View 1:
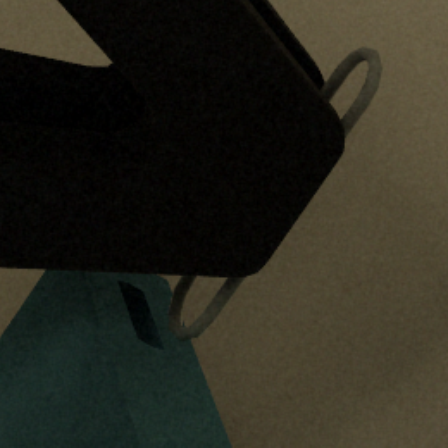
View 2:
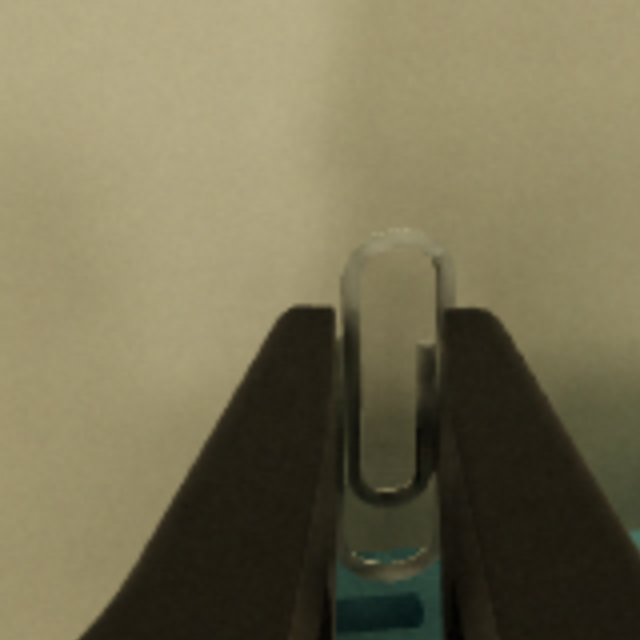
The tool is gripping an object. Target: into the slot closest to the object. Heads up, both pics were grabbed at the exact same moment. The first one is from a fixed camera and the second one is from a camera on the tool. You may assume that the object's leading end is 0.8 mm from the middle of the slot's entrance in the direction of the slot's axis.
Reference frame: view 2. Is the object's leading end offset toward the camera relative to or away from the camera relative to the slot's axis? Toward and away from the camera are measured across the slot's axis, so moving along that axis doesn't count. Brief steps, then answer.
View 2: leading end at (389, 579), slot at (350, 615)
View 1: leading end at (171, 333), slot at (140, 314)
Let g be the gap along the axis, d the offset away from view 2's camera, and s the offset to the right in view 2
s ≈ 2.6 mm
In view 2 it looks 2.2 mm out along the axis: 0.62 g + 0.78 d - 0.01 s = 2.2
In view 1 it looks 0.2 mm out along the axis: 0.93 g + 0.14 d - 0.34 s = 0.2
Solving: g = 0.8 mm, d = 2.2 mm
Final answer: away
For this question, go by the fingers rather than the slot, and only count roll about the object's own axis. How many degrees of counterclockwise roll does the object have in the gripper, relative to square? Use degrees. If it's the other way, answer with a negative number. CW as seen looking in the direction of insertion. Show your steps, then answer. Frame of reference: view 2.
Across its leading end, its midline runs from (345, 582) to (433, 576)
Square in the fingers, that would run from (345, 578) to (433, 579)
So it's rolled about 5° counterclockwise
Final answer: 5
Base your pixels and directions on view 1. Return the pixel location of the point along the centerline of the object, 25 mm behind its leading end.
(345, 90)
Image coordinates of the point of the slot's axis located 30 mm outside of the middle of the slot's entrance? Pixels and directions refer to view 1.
(343, 21)
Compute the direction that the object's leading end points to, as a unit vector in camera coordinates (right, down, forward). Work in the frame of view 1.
[-0.55, 0.80, 0.22]
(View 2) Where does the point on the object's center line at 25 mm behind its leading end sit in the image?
(389, 286)
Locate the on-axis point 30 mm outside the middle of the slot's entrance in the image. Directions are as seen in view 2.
(345, 259)
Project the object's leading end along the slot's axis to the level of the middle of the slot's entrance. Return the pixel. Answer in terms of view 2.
(389, 587)
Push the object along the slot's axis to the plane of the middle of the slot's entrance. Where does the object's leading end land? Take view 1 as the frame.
(166, 341)
